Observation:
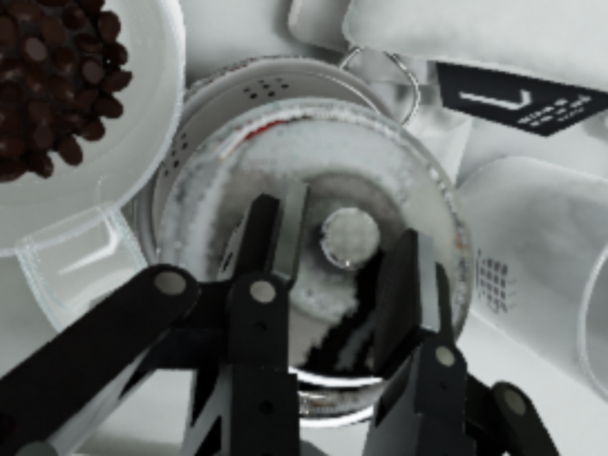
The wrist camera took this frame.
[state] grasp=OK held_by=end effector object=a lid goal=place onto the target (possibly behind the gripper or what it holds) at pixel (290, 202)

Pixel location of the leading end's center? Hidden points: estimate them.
(331, 249)
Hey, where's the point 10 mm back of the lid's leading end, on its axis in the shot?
(342, 243)
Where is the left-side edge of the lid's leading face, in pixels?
(158, 281)
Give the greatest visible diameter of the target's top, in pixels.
297
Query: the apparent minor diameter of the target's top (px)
267
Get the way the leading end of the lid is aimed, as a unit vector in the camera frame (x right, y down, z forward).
[-0.44, 0.35, 0.82]
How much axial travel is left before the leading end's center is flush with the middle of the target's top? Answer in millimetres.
40.7 mm
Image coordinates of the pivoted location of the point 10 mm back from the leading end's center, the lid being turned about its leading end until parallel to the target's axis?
(344, 259)
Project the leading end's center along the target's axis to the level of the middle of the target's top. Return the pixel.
(286, 215)
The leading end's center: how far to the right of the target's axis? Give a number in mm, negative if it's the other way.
-1.4
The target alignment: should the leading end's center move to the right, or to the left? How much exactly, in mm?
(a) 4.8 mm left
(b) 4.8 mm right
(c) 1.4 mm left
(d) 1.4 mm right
d
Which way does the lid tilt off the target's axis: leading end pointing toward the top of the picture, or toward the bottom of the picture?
down
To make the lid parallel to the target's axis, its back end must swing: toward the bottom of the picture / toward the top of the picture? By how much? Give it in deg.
28° down
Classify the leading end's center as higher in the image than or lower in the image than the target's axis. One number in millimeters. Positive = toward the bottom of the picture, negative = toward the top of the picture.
4.5
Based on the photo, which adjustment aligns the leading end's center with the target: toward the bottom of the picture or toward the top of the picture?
up
